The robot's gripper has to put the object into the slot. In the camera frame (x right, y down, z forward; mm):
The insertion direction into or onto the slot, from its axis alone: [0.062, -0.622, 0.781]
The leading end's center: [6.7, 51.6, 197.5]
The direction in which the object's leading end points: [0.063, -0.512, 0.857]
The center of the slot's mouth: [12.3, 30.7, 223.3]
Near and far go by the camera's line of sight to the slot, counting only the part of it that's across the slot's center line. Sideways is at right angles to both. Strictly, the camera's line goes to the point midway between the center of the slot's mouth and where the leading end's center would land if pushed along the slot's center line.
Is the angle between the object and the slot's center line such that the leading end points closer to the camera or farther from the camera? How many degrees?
8° farther
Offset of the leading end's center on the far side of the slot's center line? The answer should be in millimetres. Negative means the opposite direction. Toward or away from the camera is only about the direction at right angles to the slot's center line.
0.2
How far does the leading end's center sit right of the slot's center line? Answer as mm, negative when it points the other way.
-3.6
